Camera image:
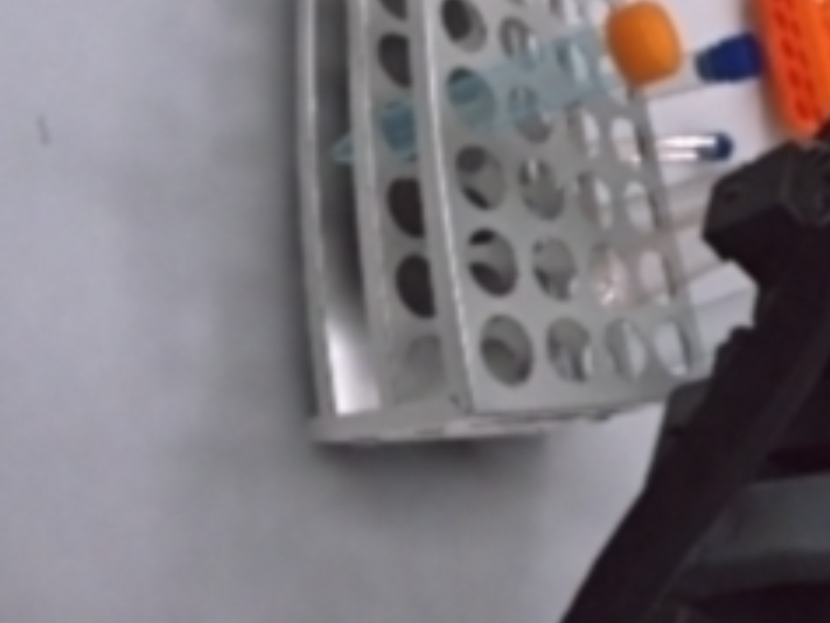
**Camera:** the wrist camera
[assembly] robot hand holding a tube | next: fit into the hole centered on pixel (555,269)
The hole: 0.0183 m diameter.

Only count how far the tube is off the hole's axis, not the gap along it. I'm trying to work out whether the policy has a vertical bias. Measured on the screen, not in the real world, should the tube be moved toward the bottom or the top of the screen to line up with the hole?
Top

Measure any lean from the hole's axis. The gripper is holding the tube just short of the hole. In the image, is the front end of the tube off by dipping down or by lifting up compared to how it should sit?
down

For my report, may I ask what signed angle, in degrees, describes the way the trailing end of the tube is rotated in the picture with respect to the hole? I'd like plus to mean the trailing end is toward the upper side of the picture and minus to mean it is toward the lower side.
+7°

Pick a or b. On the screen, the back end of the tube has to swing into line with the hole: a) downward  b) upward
a

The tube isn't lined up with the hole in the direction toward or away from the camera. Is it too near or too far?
Too near

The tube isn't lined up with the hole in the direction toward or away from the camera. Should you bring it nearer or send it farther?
Farther
